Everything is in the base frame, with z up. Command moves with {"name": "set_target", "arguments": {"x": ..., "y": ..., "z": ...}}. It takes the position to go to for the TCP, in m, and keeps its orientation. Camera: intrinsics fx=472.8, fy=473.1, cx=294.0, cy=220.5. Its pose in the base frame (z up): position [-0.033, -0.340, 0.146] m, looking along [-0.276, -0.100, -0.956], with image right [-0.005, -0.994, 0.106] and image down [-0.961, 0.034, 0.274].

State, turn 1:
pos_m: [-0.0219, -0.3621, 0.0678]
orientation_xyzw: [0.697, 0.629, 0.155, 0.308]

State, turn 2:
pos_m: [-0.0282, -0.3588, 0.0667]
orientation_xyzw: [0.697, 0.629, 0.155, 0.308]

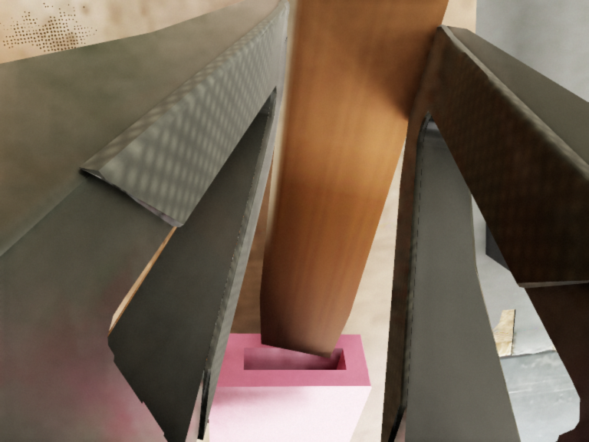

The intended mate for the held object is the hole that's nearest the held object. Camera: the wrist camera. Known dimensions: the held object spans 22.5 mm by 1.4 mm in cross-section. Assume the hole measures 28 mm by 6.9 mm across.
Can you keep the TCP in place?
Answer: {"name": "set_target", "arguments": {"x": -0.0282, "y": -0.3588, "z": 0.0667}}

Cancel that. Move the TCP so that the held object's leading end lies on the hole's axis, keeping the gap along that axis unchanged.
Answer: {"name": "set_target", "arguments": {"x": -0.0289, "y": -0.3587, "z": 0.0683}}

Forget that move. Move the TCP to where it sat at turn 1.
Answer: {"name": "set_target", "arguments": {"x": -0.0219, "y": -0.3621, "z": 0.0678}}
